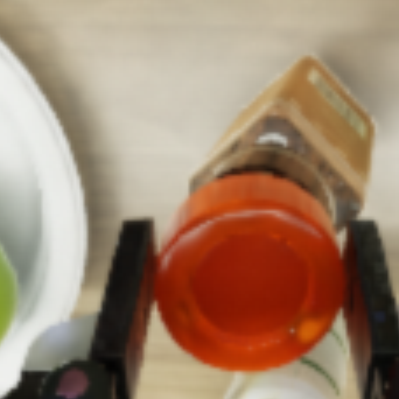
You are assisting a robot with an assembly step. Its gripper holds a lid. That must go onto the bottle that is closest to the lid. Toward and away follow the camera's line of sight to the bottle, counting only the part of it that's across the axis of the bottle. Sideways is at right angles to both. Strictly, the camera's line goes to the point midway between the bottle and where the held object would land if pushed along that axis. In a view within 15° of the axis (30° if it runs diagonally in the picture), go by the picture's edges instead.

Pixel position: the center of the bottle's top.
(259, 230)

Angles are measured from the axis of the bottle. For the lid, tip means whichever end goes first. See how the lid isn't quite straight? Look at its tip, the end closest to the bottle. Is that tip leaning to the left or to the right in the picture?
Left

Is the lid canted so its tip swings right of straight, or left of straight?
Left

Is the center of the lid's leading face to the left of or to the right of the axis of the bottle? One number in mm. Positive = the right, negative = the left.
0

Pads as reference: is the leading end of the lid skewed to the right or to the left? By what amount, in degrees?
Left, 0.3°

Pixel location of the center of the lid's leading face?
(250, 257)

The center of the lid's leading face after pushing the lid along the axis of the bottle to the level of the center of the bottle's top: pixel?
(260, 233)

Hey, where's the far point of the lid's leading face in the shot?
(219, 334)

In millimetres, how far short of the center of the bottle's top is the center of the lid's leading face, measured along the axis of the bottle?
13 mm

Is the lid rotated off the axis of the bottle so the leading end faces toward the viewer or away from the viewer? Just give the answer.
Away

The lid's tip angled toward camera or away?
away
